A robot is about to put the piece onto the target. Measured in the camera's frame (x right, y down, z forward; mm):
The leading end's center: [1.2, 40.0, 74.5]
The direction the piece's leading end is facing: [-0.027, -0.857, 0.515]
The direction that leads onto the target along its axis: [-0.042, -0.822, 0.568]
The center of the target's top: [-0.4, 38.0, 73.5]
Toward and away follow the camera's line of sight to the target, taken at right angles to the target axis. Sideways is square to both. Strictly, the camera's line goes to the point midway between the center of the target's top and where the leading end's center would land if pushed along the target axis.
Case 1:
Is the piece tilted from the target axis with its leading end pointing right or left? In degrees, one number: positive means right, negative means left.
+1

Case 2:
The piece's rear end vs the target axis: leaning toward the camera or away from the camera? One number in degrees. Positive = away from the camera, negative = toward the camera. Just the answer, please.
+4

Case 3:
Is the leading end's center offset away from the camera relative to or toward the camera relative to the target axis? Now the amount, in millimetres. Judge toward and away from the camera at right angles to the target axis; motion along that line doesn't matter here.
1.9 mm away

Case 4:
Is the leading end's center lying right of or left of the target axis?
right
